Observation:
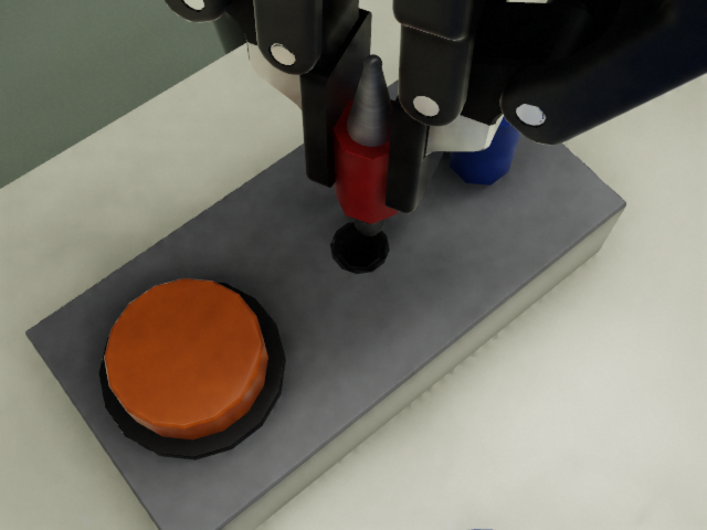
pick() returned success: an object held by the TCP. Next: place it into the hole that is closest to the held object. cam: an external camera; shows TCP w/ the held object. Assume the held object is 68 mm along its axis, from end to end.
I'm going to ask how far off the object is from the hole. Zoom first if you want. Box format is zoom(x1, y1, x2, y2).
zoom(290, 170, 410, 290)
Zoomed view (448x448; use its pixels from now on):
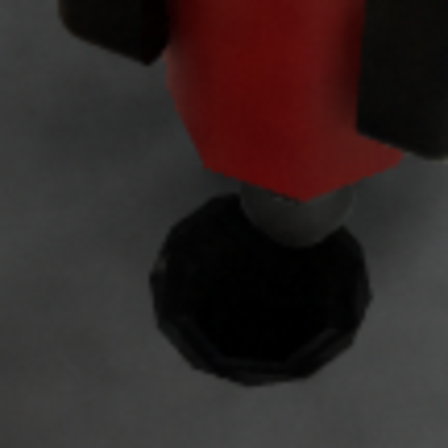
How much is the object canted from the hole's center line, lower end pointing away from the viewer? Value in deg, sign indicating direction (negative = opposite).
-1.3
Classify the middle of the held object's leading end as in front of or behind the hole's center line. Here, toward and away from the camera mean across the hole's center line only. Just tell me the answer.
Behind
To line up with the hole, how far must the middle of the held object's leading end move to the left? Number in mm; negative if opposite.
+2.5
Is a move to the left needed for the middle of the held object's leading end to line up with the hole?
Yes
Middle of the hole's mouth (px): (260, 286)
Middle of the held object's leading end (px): (297, 217)
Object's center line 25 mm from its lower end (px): (301, 29)
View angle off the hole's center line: 25.7°
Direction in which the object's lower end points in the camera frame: [0.01, 0.43, 0.90]
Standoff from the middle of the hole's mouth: 1.2 mm
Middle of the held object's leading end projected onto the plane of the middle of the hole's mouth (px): (296, 225)
